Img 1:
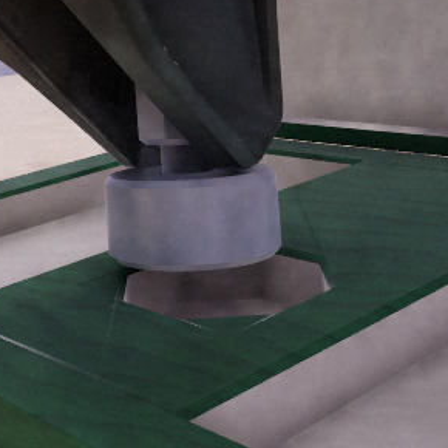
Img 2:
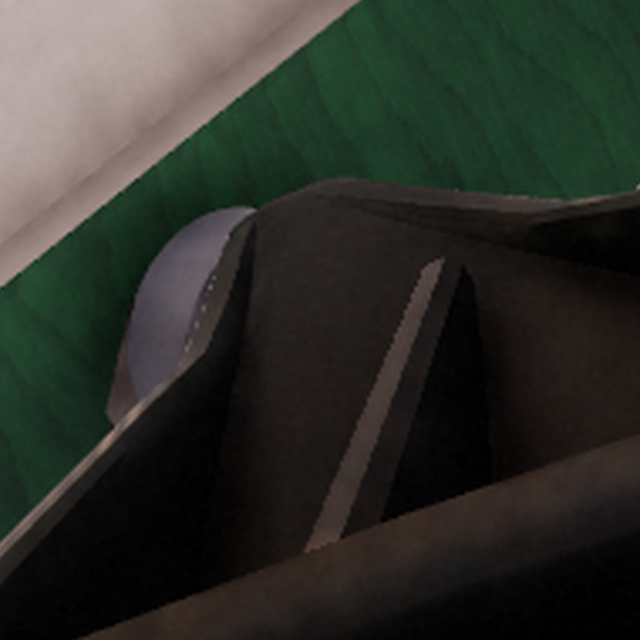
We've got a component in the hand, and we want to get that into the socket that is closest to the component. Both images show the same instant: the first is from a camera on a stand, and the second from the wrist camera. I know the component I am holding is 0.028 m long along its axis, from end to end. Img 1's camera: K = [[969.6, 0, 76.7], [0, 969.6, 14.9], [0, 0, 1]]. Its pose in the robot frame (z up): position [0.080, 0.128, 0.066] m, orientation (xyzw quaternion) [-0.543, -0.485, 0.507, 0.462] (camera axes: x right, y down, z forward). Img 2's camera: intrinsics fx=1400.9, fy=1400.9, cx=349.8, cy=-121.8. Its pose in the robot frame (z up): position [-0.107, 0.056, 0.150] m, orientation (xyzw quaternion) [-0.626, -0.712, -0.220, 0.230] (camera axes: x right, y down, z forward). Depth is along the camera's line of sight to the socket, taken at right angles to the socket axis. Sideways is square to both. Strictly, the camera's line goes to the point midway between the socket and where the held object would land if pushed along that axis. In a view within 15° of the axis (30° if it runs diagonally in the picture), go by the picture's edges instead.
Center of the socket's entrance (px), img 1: (222, 276)
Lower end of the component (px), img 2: (225, 326)
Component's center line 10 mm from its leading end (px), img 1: (189, 187)
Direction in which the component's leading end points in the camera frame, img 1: [0.07, 1.00, -0.06]
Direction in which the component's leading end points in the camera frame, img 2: [-0.64, 0.08, 0.77]
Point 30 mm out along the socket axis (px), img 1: (203, 74)

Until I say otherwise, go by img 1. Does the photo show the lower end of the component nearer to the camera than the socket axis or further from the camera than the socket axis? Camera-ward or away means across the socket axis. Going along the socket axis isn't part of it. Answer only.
Further

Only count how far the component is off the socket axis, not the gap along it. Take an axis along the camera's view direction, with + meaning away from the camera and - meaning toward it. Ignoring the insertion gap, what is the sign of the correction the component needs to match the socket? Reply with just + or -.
-
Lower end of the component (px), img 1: (194, 254)
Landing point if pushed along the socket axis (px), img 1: (196, 268)
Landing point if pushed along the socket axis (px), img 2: (215, 321)
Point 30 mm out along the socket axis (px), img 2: (402, 458)

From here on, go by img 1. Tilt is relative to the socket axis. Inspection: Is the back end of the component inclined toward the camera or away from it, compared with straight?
The back end is inclined 7° away from the camera.

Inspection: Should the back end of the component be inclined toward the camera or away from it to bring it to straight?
The back end should be inclined 7° toward the camera.
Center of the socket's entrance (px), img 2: (234, 364)

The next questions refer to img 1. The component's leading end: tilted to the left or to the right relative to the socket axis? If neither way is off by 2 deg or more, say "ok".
ok

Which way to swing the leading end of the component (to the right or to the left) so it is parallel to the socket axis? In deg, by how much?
1 deg right
